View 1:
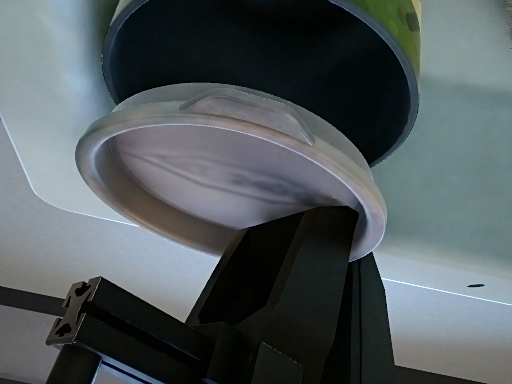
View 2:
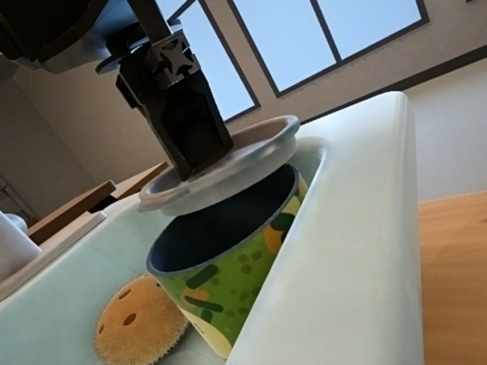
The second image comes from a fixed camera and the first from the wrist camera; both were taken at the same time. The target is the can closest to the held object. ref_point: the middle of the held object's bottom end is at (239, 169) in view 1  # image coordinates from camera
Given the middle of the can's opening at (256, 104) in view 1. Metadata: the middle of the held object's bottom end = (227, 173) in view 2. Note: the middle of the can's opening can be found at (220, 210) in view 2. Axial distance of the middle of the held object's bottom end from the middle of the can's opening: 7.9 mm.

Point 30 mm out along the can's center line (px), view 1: (229, 236)
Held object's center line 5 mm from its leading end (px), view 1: (233, 190)
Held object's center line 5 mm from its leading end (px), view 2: (221, 162)
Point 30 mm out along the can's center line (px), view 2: (173, 139)
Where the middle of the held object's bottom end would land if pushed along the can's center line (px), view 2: (237, 190)
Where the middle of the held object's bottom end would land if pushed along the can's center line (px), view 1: (245, 140)

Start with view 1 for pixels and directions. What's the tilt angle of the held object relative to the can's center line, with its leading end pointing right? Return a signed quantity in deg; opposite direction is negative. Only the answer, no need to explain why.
3

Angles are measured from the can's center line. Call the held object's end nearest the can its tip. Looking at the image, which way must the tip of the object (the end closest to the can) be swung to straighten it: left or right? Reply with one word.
left

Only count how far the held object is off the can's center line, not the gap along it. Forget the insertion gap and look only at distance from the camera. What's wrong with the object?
Too far from the camera.

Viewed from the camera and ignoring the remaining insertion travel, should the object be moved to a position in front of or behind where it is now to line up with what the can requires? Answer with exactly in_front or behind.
in_front

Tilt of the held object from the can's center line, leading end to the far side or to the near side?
Near side

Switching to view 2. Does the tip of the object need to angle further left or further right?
Further right

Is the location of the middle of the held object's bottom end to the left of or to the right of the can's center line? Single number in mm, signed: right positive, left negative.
10

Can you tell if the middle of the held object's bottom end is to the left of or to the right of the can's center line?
Right
